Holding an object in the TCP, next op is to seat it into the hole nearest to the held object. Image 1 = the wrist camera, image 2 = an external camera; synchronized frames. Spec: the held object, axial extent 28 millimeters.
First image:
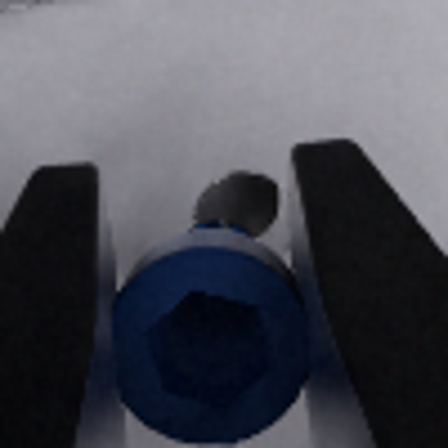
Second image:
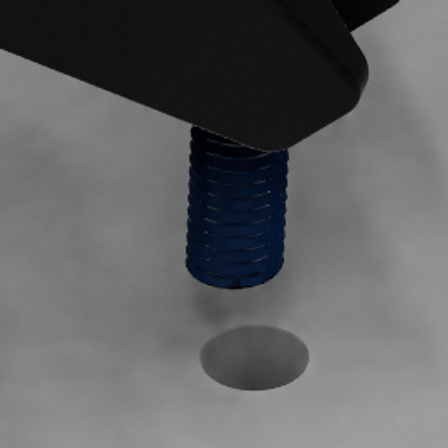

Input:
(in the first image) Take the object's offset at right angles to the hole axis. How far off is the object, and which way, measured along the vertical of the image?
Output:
2.7 mm toward the bottom
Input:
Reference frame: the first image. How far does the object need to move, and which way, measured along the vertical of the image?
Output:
2.7 mm toward the top
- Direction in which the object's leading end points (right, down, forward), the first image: [0.09, -0.03, 1.00]
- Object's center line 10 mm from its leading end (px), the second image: (238, 163)
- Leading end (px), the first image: (217, 268)
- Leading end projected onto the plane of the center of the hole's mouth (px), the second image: (235, 331)
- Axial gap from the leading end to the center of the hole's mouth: 7.0 mm
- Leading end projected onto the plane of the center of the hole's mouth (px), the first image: (213, 252)
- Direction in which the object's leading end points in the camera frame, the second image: [-0.02, 0.82, 0.57]
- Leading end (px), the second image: (234, 264)
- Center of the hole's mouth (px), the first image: (244, 222)
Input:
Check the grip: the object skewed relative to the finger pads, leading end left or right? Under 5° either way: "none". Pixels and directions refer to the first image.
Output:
none
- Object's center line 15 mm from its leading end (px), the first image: (212, 305)
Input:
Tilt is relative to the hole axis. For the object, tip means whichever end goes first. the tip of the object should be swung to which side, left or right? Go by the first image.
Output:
left
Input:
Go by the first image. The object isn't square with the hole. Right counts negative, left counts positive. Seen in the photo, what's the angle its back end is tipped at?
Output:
4°
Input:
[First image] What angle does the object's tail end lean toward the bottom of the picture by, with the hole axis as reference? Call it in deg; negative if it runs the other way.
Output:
-1
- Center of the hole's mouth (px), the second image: (254, 356)
